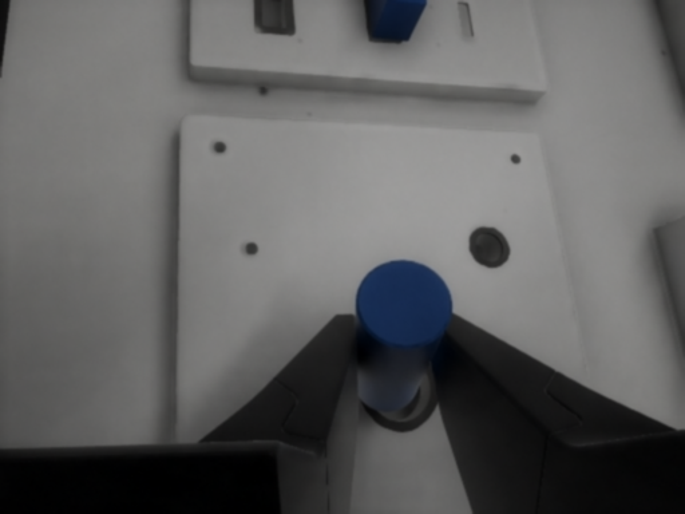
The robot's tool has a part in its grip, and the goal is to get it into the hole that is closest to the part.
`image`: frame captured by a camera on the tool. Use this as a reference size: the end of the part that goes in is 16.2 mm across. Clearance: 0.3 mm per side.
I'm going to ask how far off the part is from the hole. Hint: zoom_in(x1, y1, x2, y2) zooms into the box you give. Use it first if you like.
zoom_in(290, 204, 600, 514)
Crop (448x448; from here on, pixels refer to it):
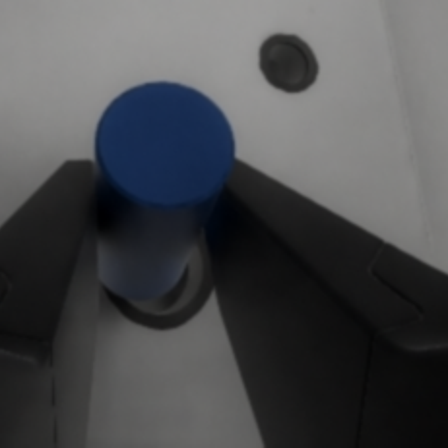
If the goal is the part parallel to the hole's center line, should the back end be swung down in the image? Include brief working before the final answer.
Leading end at (138, 253)
30 mm back along its center line: (151, 196)
If it were straight, that would be at (202, 237)
The difference has a component of 50.8 px up in the image
At about 7.42 px/mm, that's 50.8 / 7.42 = 6.8 mm
Its back end leans asin(6.8 / 30) = 13° that way, so its leading end points down in the image
Final answer: yes
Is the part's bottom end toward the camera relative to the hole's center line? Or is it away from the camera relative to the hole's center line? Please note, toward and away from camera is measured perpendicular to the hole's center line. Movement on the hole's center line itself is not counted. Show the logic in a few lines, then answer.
Leading end at (138, 253), hole at (158, 264)
Gap along the axis ≈ 4.2 mm
Pushed straight in, it lands at (131, 255)
Its miss has a component of 24.4 px toward the camera
Scale that way ≈ 5.35 px/mm
Offset = 24.4 / 5.35 = 4.6 mm
Final answer: toward
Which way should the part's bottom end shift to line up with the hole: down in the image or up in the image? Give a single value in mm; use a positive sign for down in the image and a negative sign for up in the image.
2.6
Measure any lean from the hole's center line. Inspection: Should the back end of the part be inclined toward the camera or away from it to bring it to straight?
The back end should be inclined 11° away from the camera.
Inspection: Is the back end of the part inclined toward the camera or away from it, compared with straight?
The back end is inclined 11° toward the camera.
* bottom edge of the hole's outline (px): (170, 314)
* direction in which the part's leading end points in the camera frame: [0.01, 0.47, 0.88]
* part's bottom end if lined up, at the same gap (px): (166, 263)
